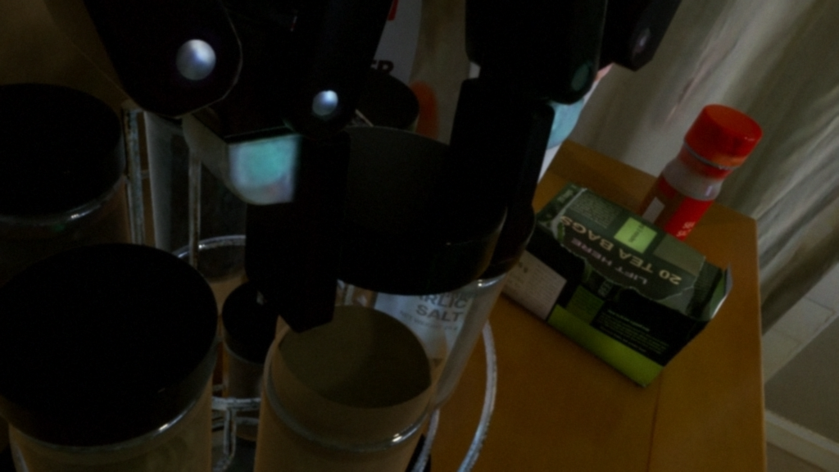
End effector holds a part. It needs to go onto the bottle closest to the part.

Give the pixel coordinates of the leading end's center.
(388, 225)
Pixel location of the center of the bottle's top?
(355, 362)
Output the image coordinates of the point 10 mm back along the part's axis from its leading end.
(397, 185)
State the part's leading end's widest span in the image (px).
217 px
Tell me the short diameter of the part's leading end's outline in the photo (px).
119 px
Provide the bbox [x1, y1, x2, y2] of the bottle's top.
[277, 304, 430, 433]
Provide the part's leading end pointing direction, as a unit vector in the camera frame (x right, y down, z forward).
[-0.22, 0.81, 0.55]
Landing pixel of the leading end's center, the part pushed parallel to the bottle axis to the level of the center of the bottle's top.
(358, 337)
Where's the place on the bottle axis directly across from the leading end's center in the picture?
(386, 251)
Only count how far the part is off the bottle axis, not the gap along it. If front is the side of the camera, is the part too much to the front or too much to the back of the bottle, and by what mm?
Too much to the back, 7.7 mm.
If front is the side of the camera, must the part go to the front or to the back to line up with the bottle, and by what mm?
To the front, 7.7 mm.
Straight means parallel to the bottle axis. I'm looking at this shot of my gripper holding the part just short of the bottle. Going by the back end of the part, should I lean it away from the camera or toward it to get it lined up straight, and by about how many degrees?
Toward the camera, 8°
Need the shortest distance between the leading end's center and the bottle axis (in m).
0.0078 m
